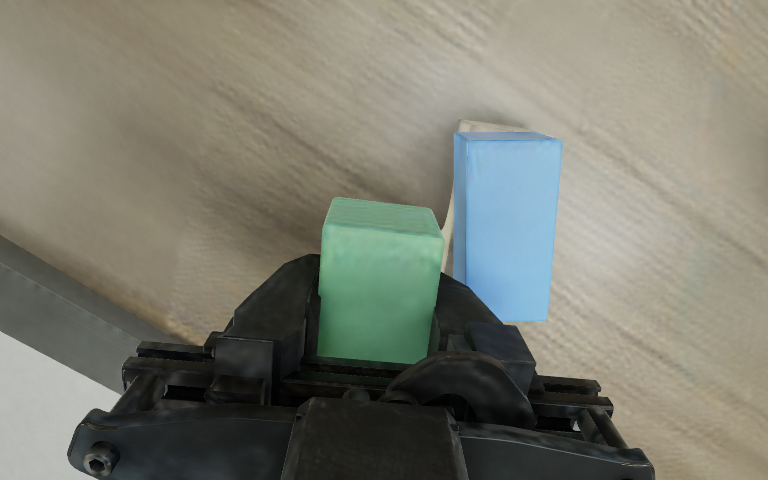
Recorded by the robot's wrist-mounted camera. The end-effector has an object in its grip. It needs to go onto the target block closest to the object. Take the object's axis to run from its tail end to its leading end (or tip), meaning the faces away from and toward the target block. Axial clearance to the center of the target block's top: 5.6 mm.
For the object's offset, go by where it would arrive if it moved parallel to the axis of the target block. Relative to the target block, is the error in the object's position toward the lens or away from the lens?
Away from the lens
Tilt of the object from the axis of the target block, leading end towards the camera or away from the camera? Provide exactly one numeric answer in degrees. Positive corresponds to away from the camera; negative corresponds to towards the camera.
-1
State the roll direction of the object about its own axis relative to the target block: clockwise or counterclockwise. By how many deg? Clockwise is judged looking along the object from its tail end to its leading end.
clockwise, 8 deg
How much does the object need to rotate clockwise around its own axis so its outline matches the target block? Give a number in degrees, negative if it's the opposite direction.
-8
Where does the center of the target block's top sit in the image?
(511, 235)
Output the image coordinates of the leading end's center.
(373, 293)
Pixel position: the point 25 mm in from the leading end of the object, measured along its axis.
(372, 331)
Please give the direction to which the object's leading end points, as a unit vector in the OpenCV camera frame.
[-0.02, -0.30, 0.95]
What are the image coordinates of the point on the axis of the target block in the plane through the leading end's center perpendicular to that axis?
(516, 241)
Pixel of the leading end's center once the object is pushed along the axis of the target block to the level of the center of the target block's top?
(373, 286)
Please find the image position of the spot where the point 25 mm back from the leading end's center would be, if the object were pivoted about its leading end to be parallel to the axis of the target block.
(372, 330)
